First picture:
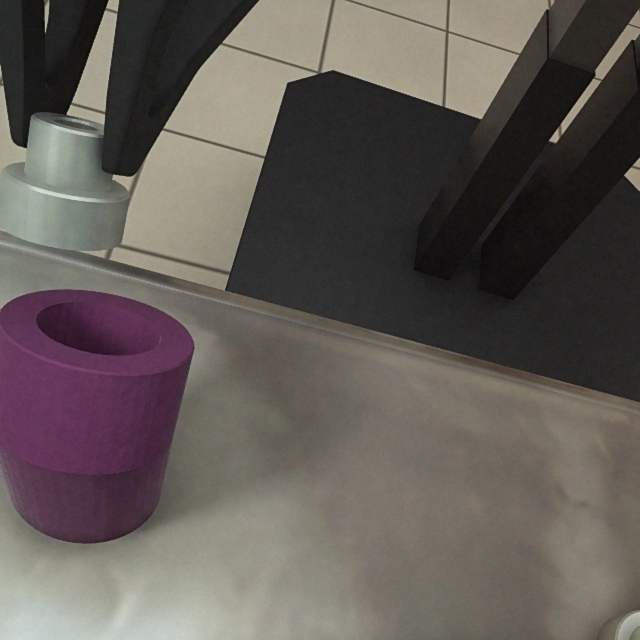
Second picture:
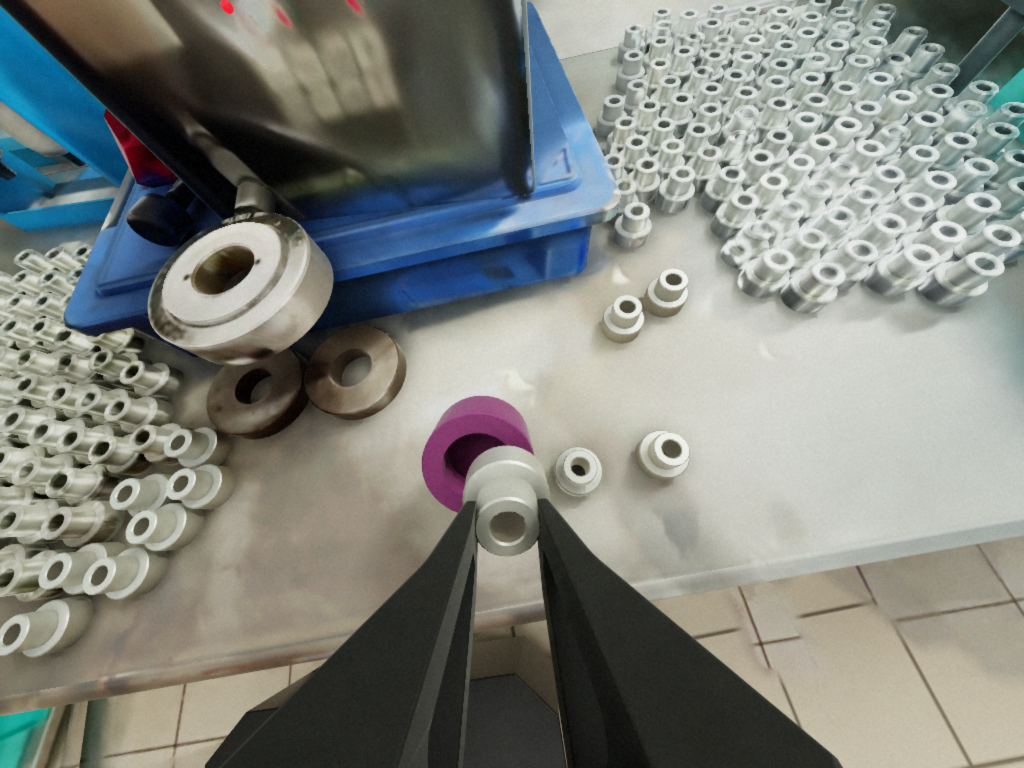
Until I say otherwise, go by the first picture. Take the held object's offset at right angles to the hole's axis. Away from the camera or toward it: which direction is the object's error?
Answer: Toward the camera.
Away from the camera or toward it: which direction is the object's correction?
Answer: Away from the camera.
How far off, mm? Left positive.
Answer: 13.5 mm
